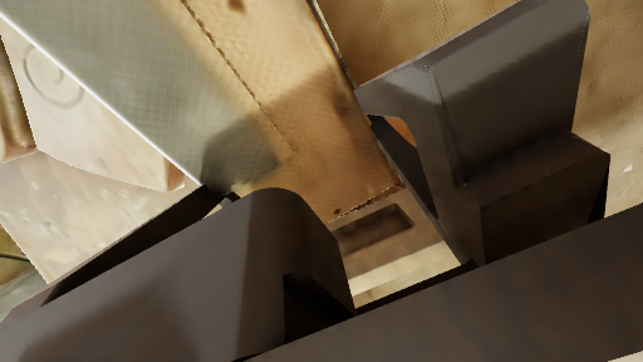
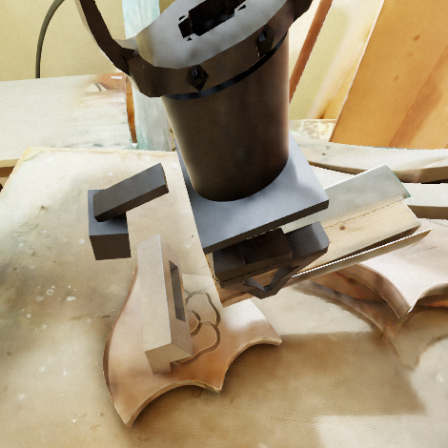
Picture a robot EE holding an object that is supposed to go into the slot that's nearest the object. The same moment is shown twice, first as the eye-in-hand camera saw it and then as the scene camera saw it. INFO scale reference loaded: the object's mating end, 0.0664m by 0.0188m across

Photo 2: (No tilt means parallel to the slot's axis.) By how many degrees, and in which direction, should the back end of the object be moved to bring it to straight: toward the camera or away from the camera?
12°, toward the camera
